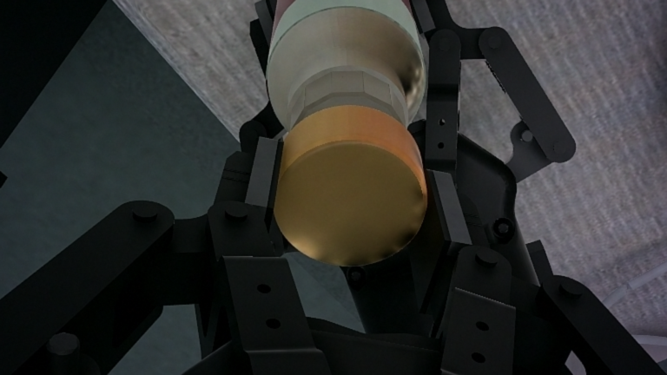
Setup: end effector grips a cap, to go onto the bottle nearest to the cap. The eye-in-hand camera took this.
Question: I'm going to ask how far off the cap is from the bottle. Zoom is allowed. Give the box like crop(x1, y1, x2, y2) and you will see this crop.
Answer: crop(210, 20, 480, 290)
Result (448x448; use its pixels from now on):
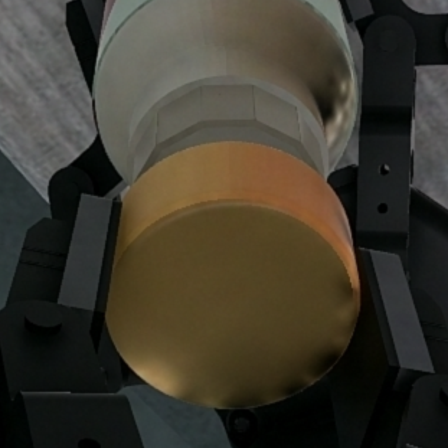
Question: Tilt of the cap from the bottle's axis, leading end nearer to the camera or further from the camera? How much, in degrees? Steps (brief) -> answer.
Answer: Leading end at (229, 250)
10 mm back along its center line: (231, 281)
If it were straight, that would be at (230, 284)
The difference has a component of 2.5 px nearer to the camera
At about 5.09 px/mm, that's 2.5 / 5.09 = 0.5 mm
Its tail end leans asin(0.5 / 10) = 3° that way, so its leading end points further from the camera
=> further, 3°
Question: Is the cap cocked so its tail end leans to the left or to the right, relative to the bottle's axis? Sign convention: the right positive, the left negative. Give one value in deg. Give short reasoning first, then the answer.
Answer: Leading end at (229, 250)
10 mm back along its center line: (231, 281)
If it were straight, that would be at (230, 284)
The difference has a component of 0.2 px to the right
At about 6.21 px/mm, that's 0.2 / 6.21 = 0.0 mm
Its tail end leans asin(0.0 / 10) = 0° that way
=> 0
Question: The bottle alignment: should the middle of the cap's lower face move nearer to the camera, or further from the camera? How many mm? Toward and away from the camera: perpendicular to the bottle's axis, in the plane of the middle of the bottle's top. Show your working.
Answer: Leading end at (229, 250), bottle at (229, 206)
Gap along the axis ≈ 13.0 mm
Pushed straight on, it lands at (228, 209)
Its miss has a component of 3.3 px further from the camera
Scale that way ≈ 4.84 px/mm
Offset = 3.3 / 4.84 = 0.7 mm
=> nearer, 0.7 mm
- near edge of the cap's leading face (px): (226, 140)
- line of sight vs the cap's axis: 30°
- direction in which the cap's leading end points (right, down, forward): [0.00, -0.53, 0.85]
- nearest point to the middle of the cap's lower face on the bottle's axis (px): (230, 247)
